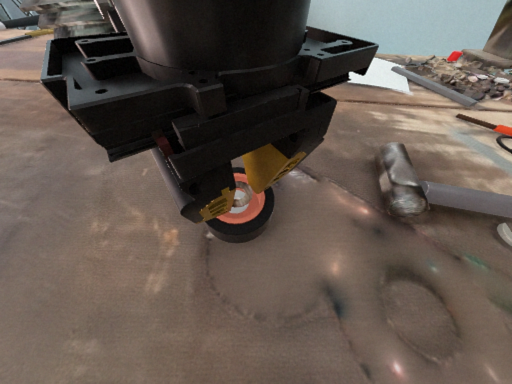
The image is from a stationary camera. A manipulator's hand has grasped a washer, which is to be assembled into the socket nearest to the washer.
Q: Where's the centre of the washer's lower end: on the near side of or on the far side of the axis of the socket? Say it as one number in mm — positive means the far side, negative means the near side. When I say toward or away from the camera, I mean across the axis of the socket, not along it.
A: -1.4
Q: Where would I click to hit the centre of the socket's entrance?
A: (236, 195)
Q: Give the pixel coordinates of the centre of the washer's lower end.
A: (237, 194)
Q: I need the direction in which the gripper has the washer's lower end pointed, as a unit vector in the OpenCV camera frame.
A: [-0.03, 0.57, 0.82]
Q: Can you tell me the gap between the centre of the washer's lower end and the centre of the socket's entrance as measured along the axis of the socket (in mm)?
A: 3.6 mm
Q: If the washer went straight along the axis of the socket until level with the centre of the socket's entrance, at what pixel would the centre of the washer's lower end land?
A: (237, 196)
